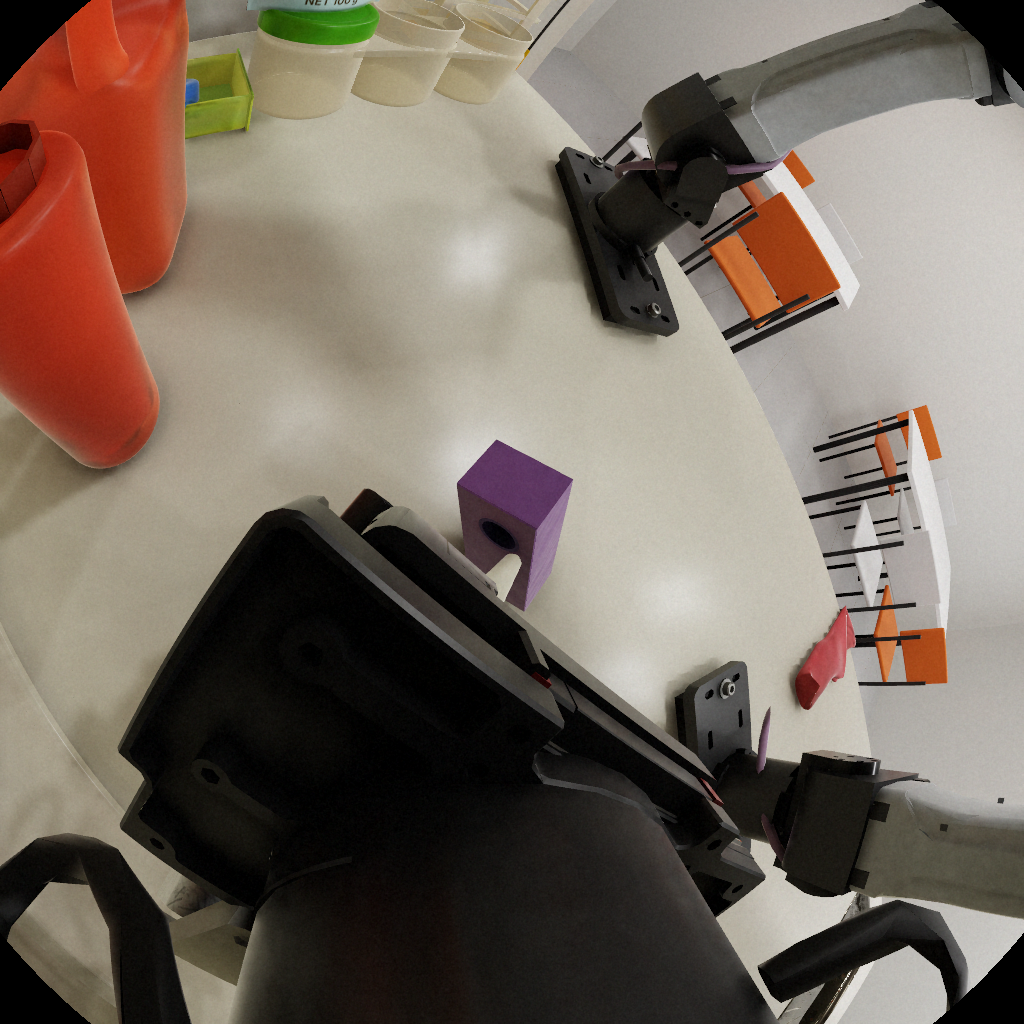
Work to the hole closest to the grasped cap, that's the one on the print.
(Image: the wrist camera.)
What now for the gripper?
Tilt the grasped cap's rear end 16° away from the camera, pivoting on its leading end. Move the grasped cap 10 mm left and 4 mm away from the camera. Then push it straight in.

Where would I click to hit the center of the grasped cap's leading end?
(515, 557)

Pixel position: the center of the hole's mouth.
(498, 535)

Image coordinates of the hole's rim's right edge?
(514, 547)

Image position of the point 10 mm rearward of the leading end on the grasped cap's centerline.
(503, 574)

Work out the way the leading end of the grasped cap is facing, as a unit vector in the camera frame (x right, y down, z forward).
[0.45, -0.56, 0.69]

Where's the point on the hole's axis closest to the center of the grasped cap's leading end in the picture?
(492, 543)

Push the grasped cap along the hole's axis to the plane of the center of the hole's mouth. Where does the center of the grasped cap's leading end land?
(522, 548)
